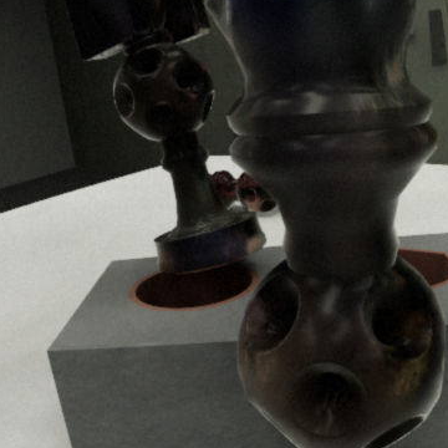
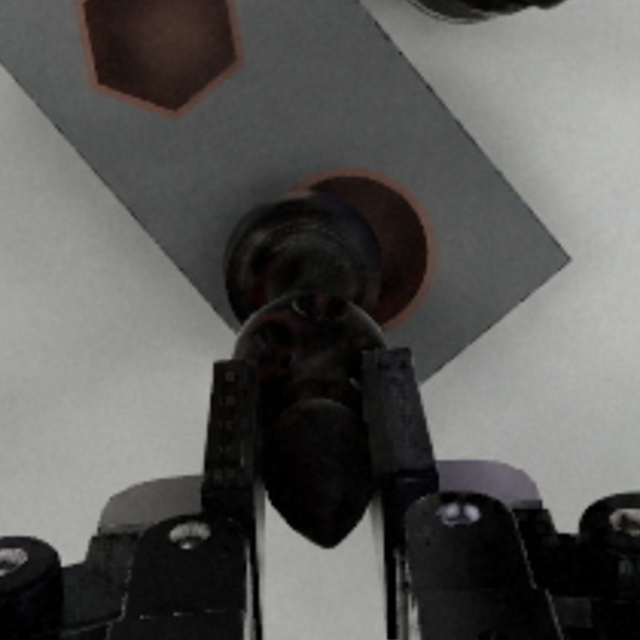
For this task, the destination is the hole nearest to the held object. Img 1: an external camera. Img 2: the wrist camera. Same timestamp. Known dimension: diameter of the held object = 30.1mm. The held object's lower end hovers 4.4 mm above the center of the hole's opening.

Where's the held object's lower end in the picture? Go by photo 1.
(213, 257)
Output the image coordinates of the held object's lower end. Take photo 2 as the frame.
(302, 263)
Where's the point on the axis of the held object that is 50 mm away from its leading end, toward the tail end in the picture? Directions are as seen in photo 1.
(160, 77)
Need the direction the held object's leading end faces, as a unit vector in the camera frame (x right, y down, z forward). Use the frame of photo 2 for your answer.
[-0.07, -0.27, 0.96]
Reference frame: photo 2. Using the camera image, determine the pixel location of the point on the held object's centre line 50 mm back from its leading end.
(307, 391)
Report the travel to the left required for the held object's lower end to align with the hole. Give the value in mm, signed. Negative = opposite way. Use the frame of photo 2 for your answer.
-9.0
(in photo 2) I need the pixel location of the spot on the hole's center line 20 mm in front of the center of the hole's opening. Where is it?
(353, 277)
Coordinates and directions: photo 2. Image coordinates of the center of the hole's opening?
(348, 254)
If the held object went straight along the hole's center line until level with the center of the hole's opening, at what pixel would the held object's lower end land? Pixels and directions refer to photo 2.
(302, 258)
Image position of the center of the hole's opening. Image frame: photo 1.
(193, 284)
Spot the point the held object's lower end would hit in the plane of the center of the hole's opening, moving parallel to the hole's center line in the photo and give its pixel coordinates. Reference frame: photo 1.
(215, 272)
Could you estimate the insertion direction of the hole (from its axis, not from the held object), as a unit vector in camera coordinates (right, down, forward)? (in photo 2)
[-0.06, -0.08, 0.99]
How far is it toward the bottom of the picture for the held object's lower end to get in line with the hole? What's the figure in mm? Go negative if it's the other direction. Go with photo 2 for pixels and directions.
-0.6
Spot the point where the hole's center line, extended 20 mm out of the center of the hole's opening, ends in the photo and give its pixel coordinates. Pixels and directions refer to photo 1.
(183, 209)
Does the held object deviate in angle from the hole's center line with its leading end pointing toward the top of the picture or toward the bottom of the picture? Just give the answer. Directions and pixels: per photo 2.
Up
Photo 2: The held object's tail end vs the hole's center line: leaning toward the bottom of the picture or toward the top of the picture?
Down
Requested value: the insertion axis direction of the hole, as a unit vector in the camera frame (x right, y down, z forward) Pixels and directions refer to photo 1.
[0.17, 0.92, 0.34]
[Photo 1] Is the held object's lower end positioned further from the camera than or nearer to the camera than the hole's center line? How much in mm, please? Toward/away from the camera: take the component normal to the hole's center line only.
Further, 6.6 mm
